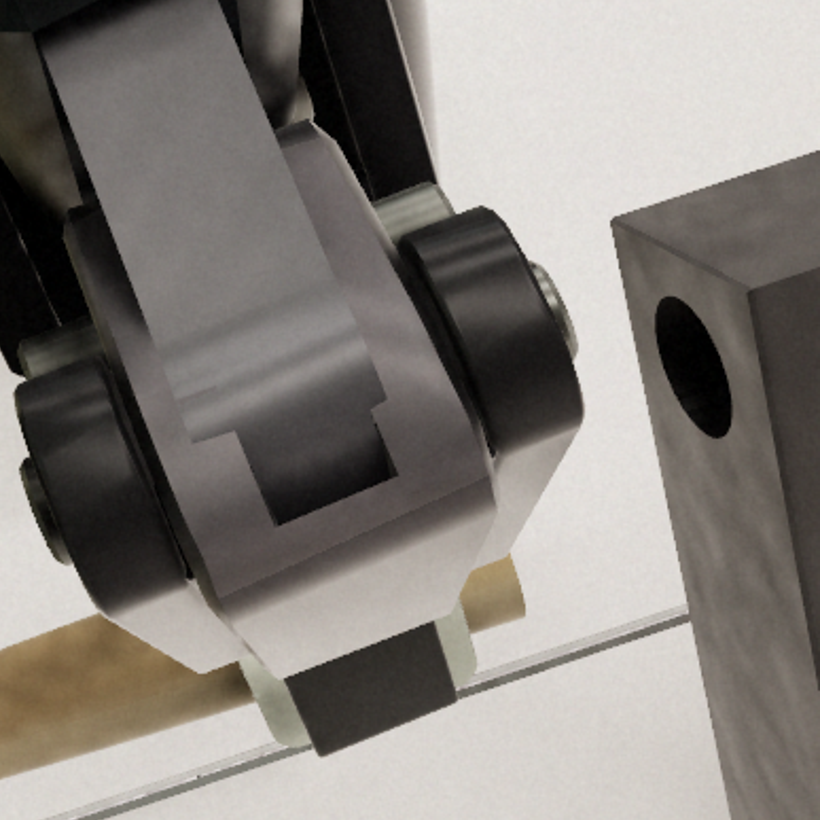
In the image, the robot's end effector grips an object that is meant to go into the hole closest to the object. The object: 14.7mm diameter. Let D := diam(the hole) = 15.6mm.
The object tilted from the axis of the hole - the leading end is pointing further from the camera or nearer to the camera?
nearer
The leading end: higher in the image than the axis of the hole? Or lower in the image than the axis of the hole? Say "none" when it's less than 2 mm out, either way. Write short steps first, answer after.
Leading end at (497, 548), hole at (692, 367)
Gap along the axis ≈ 26.6 mm
Pushed straight in, it lands at (741, 466)
Its miss has a component of 110.0 px toward the bottom of the picture
Scale that way ≈ 9.87 px/mm
Offset = 110.0 / 9.87 = 11.1 mm
Answer: lower
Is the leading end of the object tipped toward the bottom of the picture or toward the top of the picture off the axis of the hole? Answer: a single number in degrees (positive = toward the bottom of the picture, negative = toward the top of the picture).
0
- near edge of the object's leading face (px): (507, 546)
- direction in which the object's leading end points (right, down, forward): [0.94, -0.33, -0.07]
